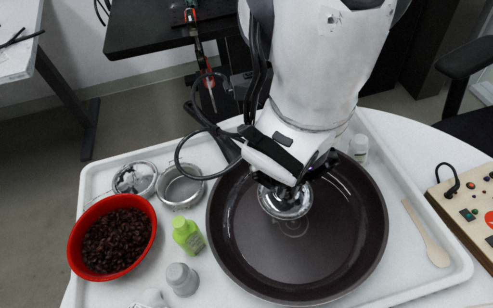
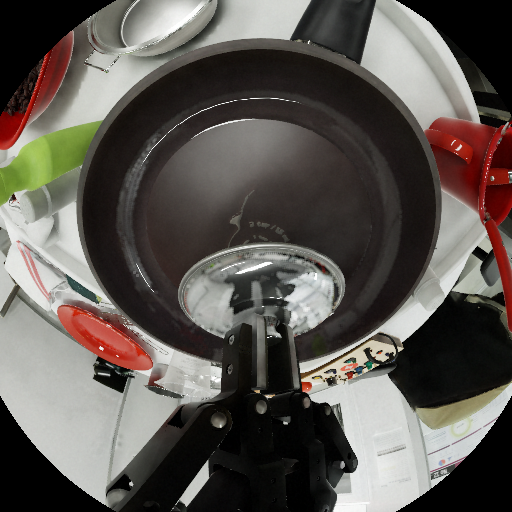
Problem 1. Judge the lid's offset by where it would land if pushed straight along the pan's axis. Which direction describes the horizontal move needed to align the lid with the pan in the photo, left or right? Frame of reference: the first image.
Right
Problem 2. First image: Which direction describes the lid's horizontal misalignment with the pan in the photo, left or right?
Left
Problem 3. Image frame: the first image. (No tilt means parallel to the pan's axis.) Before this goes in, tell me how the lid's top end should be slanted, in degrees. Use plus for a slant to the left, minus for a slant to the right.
+7°
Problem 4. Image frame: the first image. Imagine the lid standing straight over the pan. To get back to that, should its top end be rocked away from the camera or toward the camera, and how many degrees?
Away from the camera, 2 degrees.
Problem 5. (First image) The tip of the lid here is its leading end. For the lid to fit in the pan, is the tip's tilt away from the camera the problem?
Yes
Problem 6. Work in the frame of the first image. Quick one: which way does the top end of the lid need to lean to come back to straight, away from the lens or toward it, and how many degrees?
Away from the lens, 2°
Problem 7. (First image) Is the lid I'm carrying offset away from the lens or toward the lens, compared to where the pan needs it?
It's offset away from the lens.
